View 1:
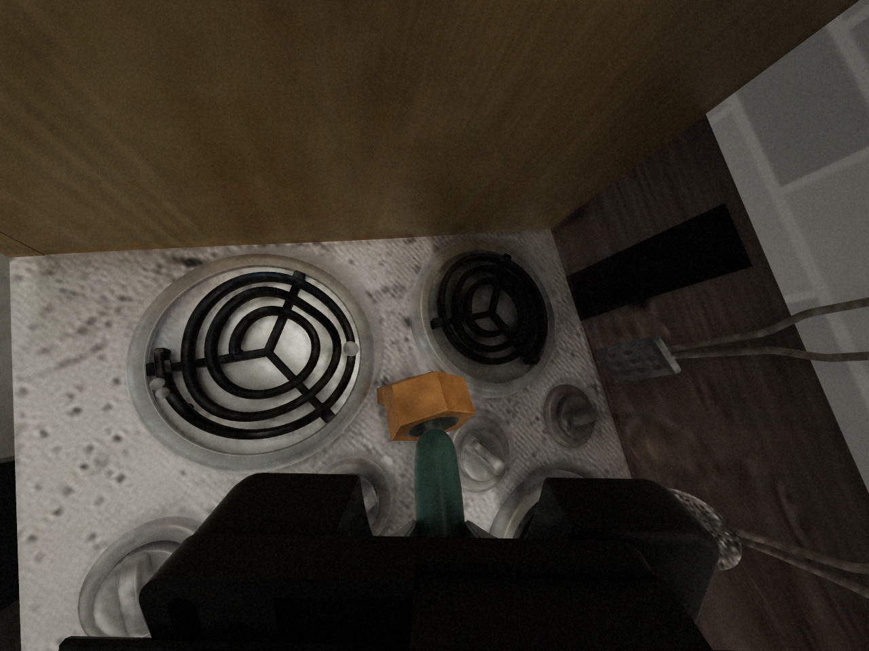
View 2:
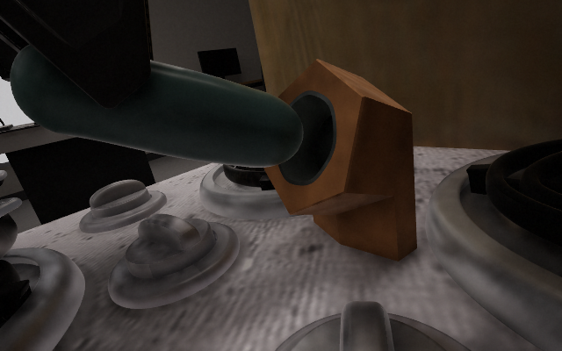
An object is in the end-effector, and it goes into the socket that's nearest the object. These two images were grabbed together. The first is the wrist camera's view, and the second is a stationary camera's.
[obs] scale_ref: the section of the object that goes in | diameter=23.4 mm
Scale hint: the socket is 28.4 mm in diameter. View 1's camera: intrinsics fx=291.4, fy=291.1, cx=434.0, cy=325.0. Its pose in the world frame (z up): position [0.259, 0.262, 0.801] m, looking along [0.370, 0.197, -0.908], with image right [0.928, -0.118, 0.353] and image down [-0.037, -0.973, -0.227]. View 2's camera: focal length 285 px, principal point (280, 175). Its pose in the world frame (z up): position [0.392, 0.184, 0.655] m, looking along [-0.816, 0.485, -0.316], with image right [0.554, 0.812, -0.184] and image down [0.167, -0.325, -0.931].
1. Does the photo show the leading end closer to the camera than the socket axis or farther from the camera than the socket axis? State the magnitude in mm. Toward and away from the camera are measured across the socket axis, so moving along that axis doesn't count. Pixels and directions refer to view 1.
Farther, 0.2 mm

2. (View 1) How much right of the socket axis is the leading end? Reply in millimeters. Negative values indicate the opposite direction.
-0.1

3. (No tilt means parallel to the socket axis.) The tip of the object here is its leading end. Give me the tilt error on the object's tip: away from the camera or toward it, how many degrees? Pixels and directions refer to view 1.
Away from the camera, 5.8°

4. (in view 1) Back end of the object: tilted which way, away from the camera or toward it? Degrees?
Toward the camera, 5.8°

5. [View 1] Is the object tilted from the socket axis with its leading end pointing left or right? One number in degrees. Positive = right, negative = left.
+9.5

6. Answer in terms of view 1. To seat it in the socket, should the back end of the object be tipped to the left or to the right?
right

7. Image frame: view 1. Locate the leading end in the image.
(433, 429)

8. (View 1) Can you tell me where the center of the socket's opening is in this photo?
(433, 427)

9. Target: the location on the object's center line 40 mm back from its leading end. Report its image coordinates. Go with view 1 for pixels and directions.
(439, 510)

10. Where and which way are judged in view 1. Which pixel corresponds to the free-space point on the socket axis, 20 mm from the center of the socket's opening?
(442, 464)

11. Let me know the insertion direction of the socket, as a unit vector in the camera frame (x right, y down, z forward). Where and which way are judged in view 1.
[-0.25, -0.80, 0.54]

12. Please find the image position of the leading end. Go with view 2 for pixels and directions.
(299, 139)

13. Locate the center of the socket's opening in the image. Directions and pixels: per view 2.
(302, 138)

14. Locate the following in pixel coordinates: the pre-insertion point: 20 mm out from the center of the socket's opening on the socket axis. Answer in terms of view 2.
(248, 128)

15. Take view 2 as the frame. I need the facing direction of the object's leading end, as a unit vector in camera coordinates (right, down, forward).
[0.90, 0.14, 0.41]

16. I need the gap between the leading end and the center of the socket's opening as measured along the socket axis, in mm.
0.9 mm

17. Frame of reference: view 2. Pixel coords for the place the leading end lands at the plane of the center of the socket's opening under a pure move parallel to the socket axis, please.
(301, 139)

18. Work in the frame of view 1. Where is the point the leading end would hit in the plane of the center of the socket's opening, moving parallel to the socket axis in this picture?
(432, 427)
